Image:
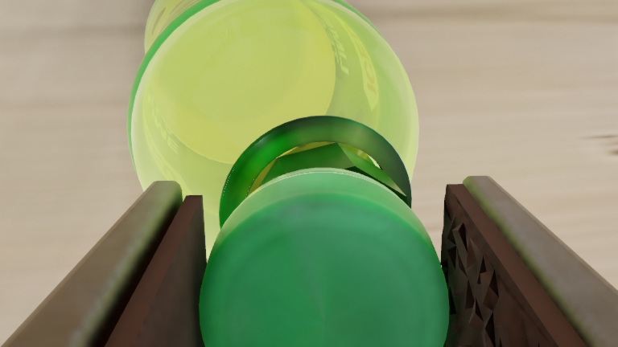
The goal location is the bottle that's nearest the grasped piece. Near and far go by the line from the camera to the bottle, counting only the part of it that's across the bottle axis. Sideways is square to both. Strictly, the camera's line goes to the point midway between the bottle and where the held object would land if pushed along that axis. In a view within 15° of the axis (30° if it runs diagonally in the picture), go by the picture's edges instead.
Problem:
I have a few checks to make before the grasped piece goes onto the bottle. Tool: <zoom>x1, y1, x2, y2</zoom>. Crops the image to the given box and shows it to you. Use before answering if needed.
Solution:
<zoom>130, 7, 470, 347</zoom>
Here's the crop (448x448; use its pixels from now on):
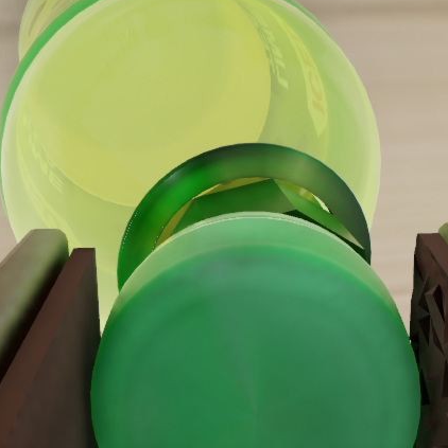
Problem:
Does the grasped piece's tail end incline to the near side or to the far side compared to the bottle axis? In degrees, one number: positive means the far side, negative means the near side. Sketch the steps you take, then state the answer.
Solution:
Leading end at (253, 348)
10 mm back along its center line: (254, 389)
If it were straight, that would be at (276, 397)
The difference has a component of 16.0 px to the near side
At about 9.21 px/mm, that's 16.0 / 9.21 = 1.7 mm
Its tail end leans asin(1.7 / 10) = 10° that way, so its leading end points to the far side
=> -10
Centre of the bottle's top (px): (273, 314)
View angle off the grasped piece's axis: 22 degrees
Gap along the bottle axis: 7.1 mm
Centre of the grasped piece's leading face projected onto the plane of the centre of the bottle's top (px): (239, 318)
